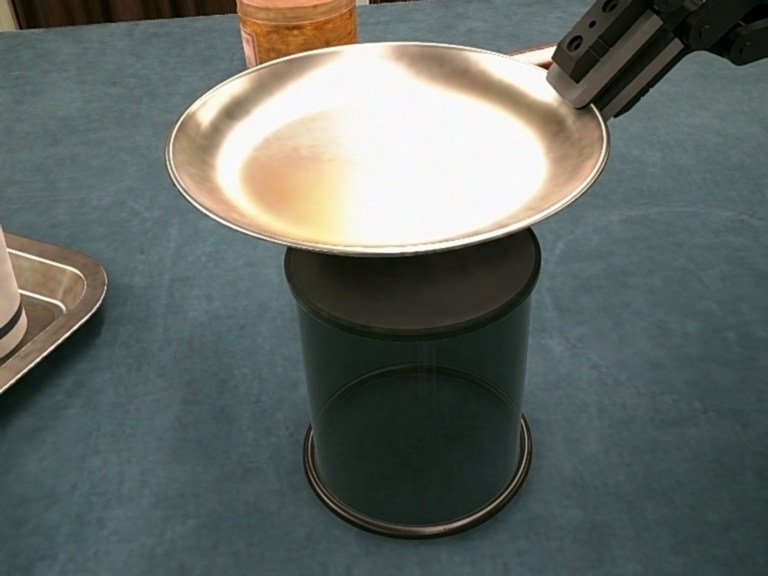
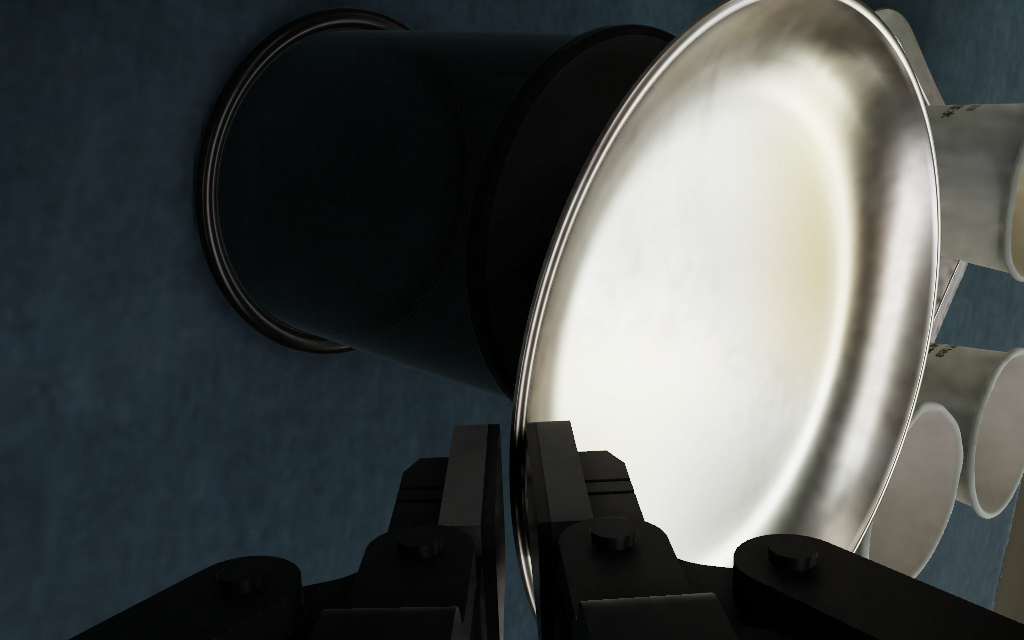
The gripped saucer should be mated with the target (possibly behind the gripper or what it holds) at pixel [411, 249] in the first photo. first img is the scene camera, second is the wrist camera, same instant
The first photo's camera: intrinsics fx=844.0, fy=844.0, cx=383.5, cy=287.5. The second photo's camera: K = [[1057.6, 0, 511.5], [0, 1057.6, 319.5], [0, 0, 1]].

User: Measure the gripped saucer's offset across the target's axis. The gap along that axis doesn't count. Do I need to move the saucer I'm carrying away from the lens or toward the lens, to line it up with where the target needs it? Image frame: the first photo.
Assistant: I need to move it toward the lens.
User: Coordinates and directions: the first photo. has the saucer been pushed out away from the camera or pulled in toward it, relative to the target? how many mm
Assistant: pushed out away from the camera, 18.7 mm
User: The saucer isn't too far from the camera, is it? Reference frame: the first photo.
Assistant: Yes, it is.
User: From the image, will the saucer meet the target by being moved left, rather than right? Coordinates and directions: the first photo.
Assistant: No
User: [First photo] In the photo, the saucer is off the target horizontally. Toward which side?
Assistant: The left side
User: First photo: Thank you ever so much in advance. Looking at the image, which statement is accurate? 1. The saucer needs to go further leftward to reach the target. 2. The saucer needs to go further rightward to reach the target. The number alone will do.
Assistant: 2
